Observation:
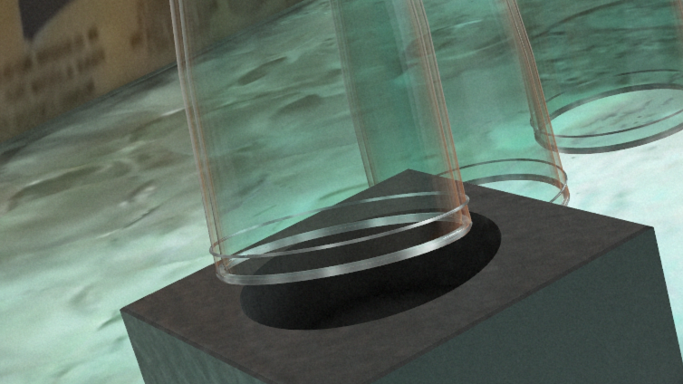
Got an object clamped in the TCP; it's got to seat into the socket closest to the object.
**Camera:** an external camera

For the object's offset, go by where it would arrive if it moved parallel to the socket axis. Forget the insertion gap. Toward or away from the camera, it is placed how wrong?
Too much toward the camera
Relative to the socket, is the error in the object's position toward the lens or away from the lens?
Toward the lens
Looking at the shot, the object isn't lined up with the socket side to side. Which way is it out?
Left
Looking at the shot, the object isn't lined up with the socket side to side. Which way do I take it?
Right
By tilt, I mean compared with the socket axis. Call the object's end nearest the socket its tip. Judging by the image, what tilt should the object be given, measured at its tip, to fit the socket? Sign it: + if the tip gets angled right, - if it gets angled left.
4.4°
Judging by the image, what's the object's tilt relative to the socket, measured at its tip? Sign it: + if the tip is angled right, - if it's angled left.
-4.4°
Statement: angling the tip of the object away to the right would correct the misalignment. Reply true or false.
true
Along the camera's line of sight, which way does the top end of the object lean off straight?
Away from the camera
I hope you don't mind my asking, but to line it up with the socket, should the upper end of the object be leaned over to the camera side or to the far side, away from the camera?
Camera side
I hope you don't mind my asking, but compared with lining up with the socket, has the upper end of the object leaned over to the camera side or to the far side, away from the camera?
Far side
